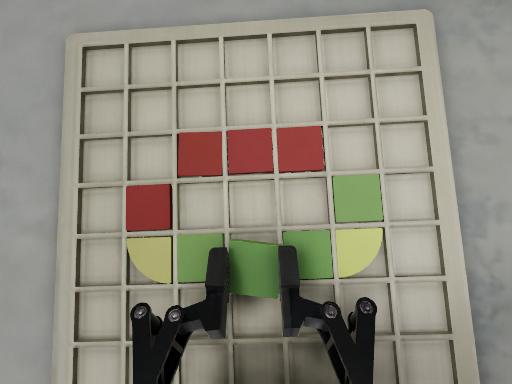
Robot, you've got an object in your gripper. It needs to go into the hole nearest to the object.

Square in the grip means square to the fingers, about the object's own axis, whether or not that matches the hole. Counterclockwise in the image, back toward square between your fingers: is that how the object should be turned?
Yes
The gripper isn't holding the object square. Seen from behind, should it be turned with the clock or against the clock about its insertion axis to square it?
It should be turned against the clock.
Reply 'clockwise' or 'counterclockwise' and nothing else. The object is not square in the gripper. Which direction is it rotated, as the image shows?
clockwise
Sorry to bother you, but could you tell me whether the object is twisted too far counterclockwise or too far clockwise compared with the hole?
Clockwise
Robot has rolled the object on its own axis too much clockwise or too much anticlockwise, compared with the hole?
clockwise
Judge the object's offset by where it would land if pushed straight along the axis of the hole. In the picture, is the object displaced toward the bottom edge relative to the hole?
Yes
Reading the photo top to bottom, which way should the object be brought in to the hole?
Toward the top
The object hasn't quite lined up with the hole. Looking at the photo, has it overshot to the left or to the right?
It has overshot to the right.
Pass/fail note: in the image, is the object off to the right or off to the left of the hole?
Off to the right
